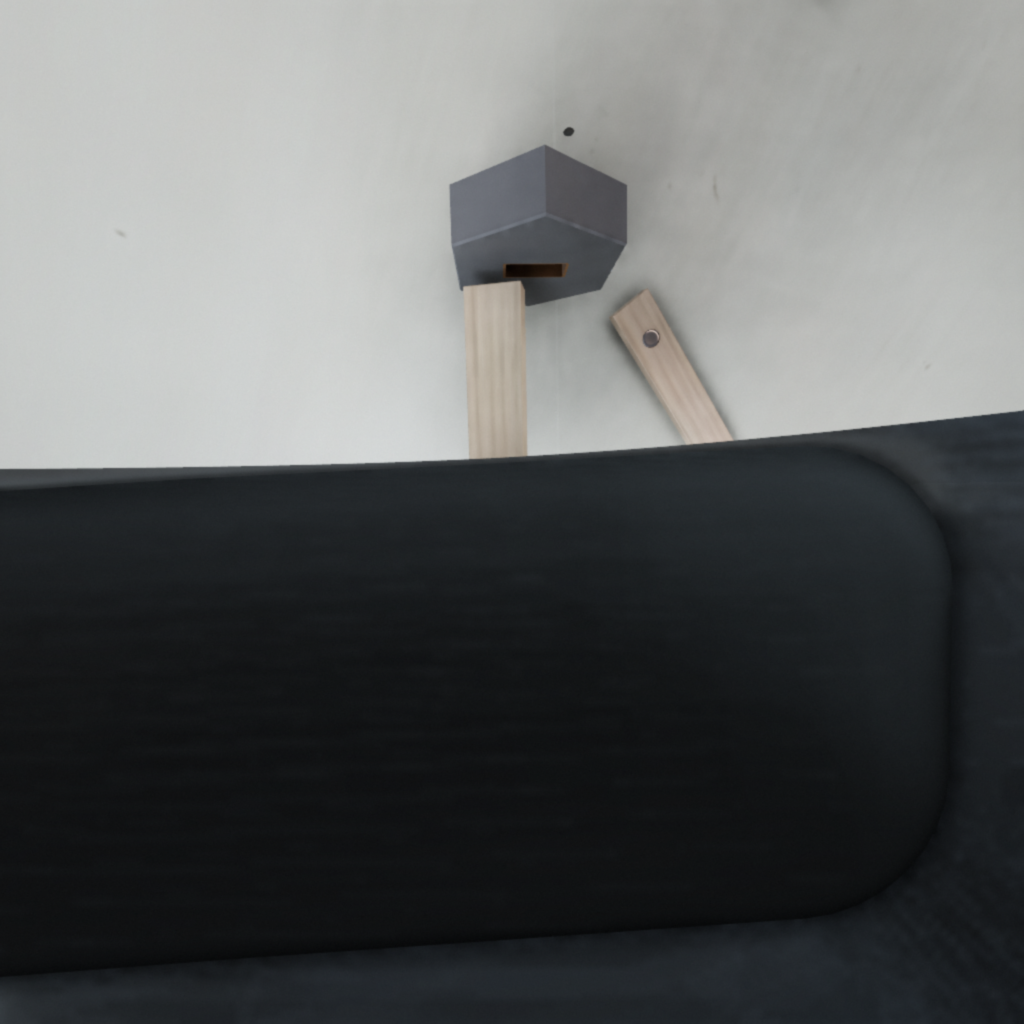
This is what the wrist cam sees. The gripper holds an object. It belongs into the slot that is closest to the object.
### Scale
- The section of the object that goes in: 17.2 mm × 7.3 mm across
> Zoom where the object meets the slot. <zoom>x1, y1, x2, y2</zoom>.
<zoom>380, 180, 670, 470</zoom>
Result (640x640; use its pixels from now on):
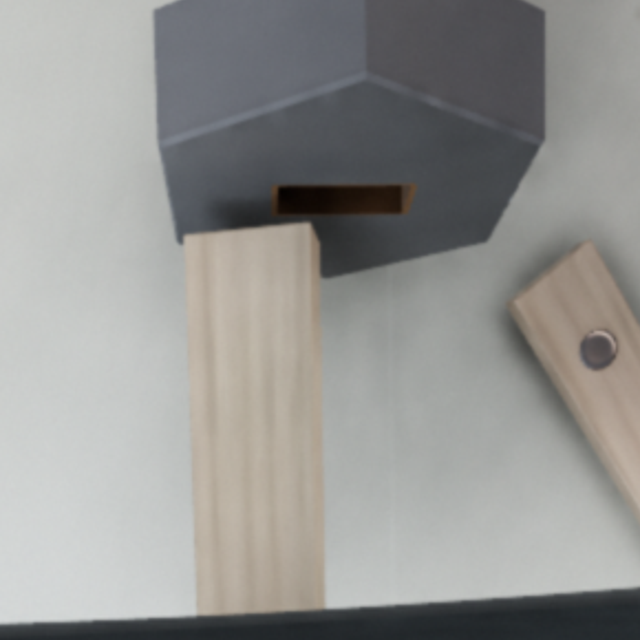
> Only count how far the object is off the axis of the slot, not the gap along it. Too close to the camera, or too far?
Too close.
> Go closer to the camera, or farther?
Farther.
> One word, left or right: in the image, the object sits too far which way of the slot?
left
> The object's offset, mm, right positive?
-12.3 mm
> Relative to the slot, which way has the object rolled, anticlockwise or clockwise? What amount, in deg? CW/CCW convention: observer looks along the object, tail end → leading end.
14 degrees anticlockwise
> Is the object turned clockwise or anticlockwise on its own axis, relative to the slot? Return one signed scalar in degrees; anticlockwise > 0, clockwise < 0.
14
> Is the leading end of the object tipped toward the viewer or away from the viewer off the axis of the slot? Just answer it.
toward
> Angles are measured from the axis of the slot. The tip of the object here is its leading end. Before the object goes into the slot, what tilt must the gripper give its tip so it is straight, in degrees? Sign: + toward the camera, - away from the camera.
-3°
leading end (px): (252, 237)
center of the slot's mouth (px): (342, 200)
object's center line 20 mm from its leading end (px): (256, 392)
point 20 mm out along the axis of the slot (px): (345, 350)
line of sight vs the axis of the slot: 65 degrees
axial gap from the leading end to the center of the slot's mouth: 6.3 mm
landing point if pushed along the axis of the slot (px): (251, 187)
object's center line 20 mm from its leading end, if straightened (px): (256, 390)
